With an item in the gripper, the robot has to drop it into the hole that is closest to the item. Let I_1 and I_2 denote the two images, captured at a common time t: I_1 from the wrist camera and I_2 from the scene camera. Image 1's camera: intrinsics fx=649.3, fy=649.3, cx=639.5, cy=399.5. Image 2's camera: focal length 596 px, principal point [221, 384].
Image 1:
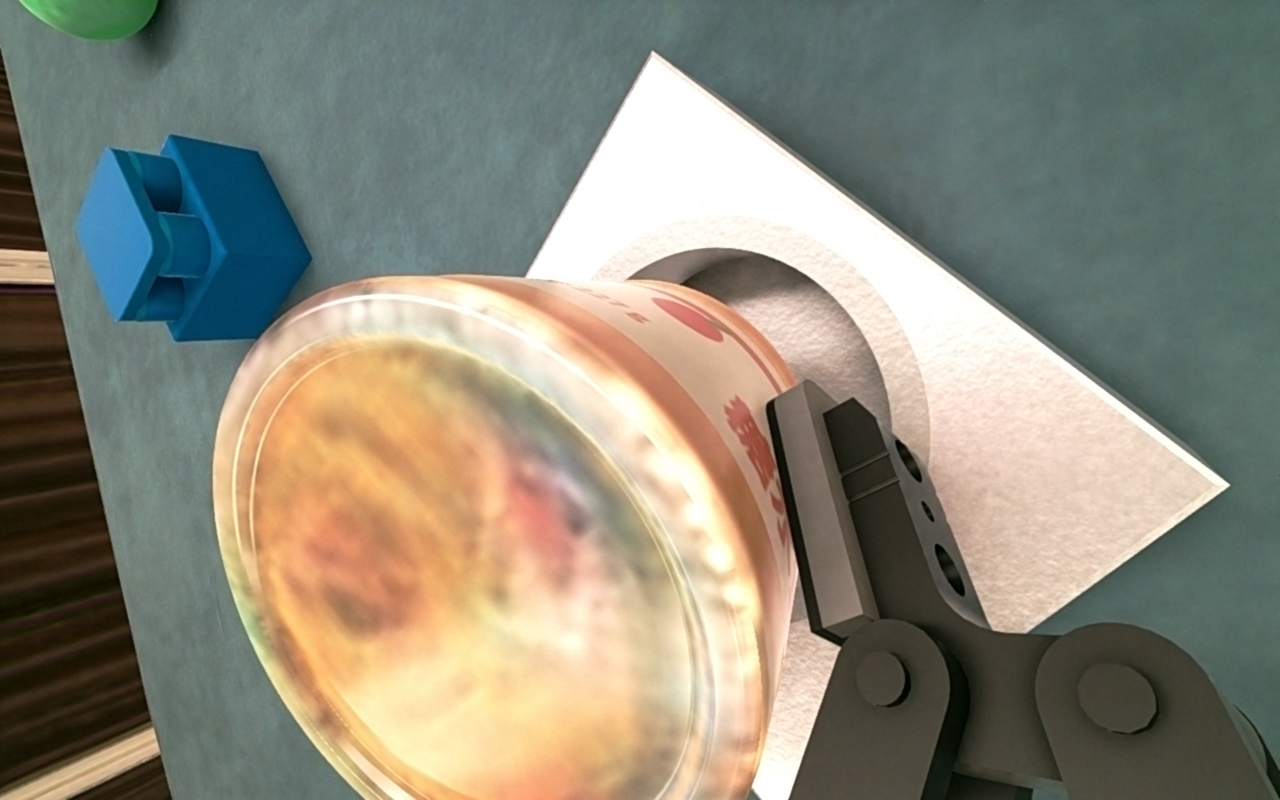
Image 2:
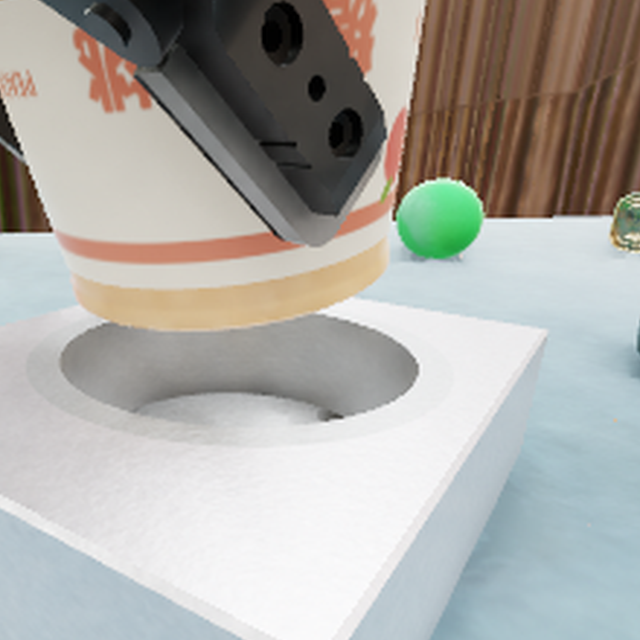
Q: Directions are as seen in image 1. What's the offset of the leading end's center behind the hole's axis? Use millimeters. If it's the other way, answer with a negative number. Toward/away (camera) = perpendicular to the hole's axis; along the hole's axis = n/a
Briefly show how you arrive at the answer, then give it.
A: Image 1: leading end at [648, 448], hole at [706, 427]
Image 2: leading end at [229, 268], hole at [238, 349]
Let g be the gap along the axis, d the offset away from image 1's camera, and s the offset downward in image 1
s ≈ -0.1 mm
In image 1 it looks 13.7 mm out along the axis: 0.46 g + 0.89 d = 13.7
In image 2 it looks 19.5 mm out along the axis: 0.95 g + 0.29 d - 0.16 s = 19.5
Solving: g = 18.8 mm, d = 5.7 mm
=> 5.7
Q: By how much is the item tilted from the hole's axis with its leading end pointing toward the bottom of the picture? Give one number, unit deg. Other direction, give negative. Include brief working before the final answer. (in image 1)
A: Leading end at [648, 448]
50 mm back along its center line: [515, 553]
If it were straight, that would be at [484, 507]
The difference has a component of 53.7 px toward the bottom of the picture
At about 6.49 px/mm, that's 53.7 / 6.49 = 8.3 mm
Its rear end leans asin(8.3 / 50) = 10° that way, so its leading end points toward the top of the picture
=> -10
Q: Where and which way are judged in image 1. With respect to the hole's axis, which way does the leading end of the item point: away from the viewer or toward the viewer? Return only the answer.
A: Away
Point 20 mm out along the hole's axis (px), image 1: [666, 441]
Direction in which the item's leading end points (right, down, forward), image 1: [0.42, -0.26, 0.87]
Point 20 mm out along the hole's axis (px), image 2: [240, 267]
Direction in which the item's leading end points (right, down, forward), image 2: [0.11, 0.87, 0.48]
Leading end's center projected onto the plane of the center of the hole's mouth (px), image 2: [227, 342]
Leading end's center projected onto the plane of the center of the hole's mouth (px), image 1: [687, 433]
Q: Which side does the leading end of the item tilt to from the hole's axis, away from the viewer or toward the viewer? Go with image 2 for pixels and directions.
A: Away
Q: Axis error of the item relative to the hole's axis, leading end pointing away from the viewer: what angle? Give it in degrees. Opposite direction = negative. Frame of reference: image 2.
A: 7
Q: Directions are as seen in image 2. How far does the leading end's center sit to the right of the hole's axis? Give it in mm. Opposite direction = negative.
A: -2.7
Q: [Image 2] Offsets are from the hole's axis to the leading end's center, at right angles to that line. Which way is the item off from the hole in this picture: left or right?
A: left
